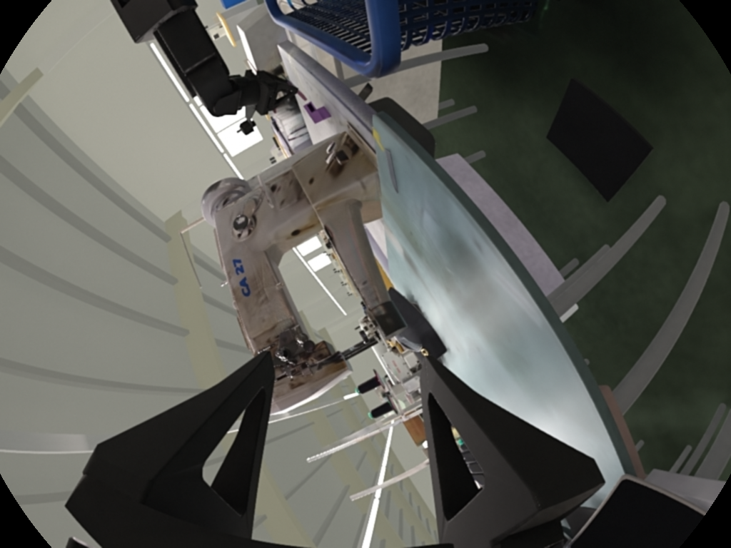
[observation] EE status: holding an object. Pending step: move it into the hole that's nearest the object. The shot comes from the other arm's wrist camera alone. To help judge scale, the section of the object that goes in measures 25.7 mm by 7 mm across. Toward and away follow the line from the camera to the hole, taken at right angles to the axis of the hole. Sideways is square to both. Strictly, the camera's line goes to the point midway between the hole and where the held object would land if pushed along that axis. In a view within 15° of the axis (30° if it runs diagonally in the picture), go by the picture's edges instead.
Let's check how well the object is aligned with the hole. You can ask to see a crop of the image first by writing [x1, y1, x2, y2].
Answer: [260, 50, 360, 150]
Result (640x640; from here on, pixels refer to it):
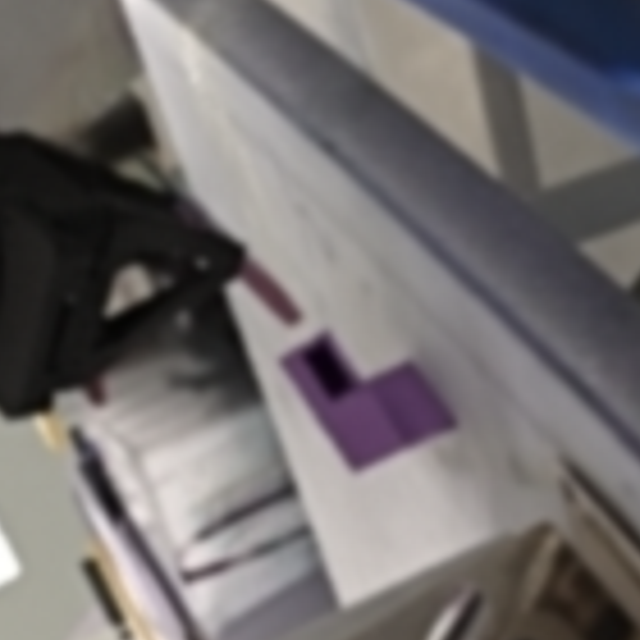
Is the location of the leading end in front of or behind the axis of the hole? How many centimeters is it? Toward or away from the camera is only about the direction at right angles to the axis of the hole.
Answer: Can't tell exactly from this view: somewhere between 0.40 cm in front and 0.70 cm behind. I'd look again from closer, or from another side.
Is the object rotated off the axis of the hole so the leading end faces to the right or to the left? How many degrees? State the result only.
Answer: right, 7.3 degrees
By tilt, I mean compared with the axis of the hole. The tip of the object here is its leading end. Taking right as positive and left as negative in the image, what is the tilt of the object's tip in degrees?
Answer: 7.3°
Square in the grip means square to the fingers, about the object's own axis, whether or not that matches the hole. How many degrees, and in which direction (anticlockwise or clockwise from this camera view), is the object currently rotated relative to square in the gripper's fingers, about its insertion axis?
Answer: 9.1°, clockwise
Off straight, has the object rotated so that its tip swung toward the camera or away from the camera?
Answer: Away from the camera
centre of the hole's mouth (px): (328,369)
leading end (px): (290,313)
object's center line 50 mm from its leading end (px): (222,243)
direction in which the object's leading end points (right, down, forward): [0.30, 0.00, 0.95]
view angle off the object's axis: 45.2 degrees
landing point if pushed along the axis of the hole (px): (325,366)
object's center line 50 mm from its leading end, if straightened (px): (236,230)
